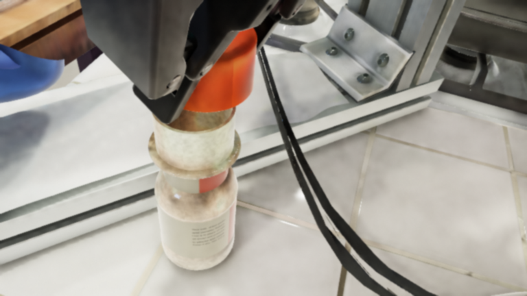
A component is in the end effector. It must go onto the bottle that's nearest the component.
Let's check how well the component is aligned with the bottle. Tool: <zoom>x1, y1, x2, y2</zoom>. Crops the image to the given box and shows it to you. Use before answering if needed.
<zoom>90, 10, 300, 220</zoom>
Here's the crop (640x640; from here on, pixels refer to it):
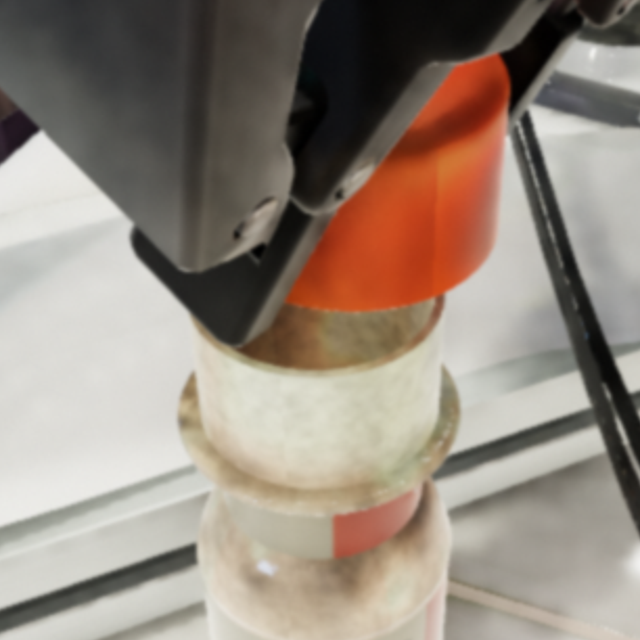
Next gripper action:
Shift the component 5.4 mm to the left and 5.1 mm toward the viewer. Then slide it straight on.
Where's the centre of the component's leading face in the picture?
(352, 219)
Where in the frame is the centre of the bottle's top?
(317, 290)
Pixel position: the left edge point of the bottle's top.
(185, 291)
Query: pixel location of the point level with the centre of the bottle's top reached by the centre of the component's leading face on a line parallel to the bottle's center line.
(353, 268)
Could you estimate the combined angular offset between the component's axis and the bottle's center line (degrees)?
0.5°
